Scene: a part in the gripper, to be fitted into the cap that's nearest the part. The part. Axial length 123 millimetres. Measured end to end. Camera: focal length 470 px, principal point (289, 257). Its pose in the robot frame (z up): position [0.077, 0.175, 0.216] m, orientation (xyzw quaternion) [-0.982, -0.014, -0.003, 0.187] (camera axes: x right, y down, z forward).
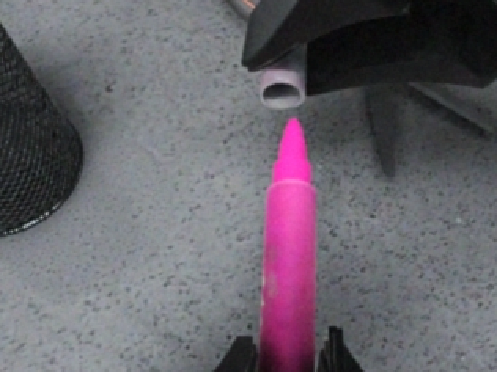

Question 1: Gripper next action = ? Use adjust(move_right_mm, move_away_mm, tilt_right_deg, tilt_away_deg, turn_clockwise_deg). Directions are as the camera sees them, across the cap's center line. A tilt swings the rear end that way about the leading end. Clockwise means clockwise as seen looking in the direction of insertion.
adjust(-4.2, 0.9, 0, -1, 0)
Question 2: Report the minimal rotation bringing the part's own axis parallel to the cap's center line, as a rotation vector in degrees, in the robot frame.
[-1, 0, 0]
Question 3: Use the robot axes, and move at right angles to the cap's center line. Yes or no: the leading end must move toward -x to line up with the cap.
yes
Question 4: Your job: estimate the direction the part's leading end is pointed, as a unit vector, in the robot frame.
[0.00, 1.00, 0.06]
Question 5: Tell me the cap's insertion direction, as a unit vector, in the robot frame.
[0.00, 1.00, 0.04]
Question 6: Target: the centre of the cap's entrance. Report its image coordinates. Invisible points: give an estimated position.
(281, 95)
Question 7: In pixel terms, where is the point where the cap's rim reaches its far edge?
(281, 107)
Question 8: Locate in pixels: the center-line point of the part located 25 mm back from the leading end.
(291, 190)
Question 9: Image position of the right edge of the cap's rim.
(300, 96)
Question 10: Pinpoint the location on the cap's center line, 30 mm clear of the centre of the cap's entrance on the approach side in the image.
(278, 177)
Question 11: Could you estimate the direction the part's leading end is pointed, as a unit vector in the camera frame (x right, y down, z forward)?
[0.03, -0.95, 0.31]
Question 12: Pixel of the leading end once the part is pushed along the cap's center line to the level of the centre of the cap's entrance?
(294, 94)
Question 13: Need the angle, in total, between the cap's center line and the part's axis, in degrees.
1°
